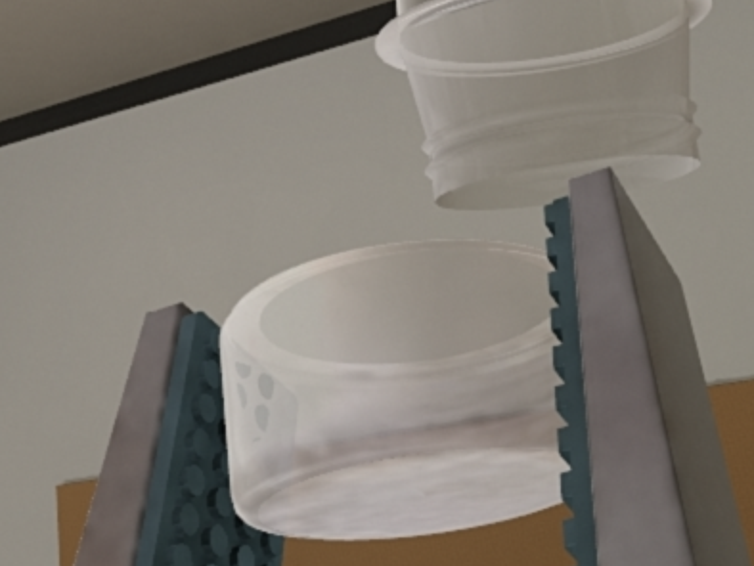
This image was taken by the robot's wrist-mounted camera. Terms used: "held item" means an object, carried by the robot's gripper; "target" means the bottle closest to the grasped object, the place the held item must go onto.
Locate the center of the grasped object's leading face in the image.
[413, 312]
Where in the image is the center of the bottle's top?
[564, 159]
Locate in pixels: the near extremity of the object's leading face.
[392, 238]
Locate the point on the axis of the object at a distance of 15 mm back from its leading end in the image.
[424, 447]
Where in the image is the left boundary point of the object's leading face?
[224, 338]
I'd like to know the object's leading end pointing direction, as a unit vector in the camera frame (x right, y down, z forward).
[-0.14, -0.83, 0.53]
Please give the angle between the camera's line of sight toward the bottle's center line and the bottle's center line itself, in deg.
80
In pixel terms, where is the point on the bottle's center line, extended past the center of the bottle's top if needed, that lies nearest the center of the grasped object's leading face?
[584, 288]
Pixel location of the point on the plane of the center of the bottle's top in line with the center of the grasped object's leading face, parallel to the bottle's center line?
[397, 177]
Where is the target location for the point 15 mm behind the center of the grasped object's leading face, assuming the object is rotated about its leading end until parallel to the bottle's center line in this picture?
[430, 451]
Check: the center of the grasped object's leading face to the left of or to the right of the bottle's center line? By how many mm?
19.8 mm left
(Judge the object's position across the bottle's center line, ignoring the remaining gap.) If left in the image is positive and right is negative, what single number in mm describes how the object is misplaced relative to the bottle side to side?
+19.8 mm
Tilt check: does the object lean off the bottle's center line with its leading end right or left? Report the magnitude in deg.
1° right
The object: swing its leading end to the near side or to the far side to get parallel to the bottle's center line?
near side
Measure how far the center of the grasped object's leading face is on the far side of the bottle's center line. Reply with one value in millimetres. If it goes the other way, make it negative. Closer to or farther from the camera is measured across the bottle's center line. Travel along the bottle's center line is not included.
-4.1
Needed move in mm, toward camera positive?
-4.1 mm
